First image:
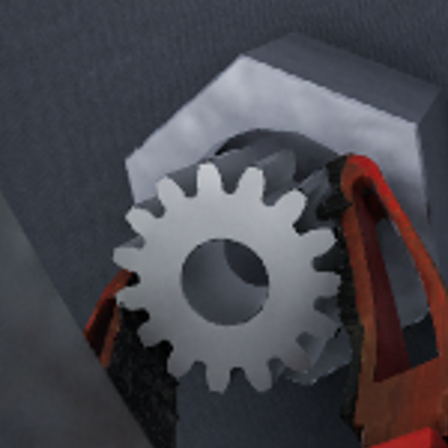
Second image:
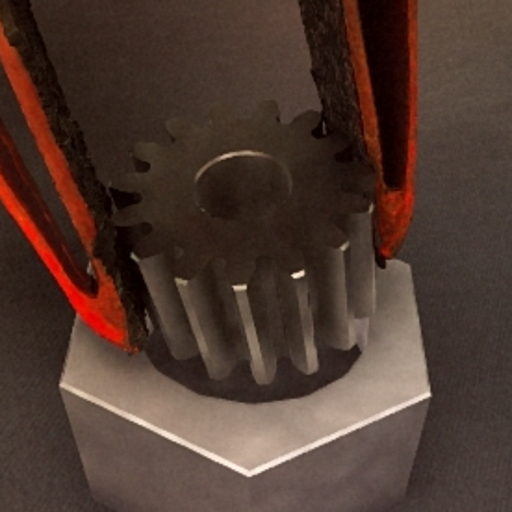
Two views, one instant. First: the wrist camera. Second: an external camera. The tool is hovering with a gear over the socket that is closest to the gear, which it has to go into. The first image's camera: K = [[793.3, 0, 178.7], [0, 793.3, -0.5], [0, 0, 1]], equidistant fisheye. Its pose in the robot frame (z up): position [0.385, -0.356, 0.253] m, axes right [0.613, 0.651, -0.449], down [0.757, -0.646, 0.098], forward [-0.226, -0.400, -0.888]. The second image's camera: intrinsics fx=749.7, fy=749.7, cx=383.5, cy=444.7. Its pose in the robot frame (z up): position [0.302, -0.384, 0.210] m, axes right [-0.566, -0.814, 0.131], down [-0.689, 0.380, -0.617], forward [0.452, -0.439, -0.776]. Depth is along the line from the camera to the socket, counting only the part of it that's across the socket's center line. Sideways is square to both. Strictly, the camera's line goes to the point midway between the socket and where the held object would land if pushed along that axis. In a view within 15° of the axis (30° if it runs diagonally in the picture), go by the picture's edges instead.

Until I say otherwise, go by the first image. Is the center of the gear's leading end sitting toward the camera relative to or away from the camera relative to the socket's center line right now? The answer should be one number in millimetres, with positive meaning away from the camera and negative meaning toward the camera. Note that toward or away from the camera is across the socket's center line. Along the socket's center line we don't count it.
2.6

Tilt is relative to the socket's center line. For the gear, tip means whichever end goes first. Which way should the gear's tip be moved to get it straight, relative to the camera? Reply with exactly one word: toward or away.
toward
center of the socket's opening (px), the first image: (275, 232)
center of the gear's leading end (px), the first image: (261, 249)
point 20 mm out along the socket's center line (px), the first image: (237, 271)
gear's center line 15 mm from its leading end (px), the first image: (240, 268)
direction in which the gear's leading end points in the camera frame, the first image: [0.34, 0.07, 0.94]
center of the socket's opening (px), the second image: (254, 316)
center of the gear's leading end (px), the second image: (264, 291)
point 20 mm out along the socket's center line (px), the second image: (254, 227)
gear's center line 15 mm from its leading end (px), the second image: (252, 232)
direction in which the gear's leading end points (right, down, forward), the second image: [0.00, 0.49, 0.87]
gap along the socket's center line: 4.5 mm
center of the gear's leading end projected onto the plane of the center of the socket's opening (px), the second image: (264, 310)
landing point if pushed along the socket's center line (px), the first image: (269, 241)

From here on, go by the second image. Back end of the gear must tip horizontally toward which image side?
Right

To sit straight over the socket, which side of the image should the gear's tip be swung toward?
Left
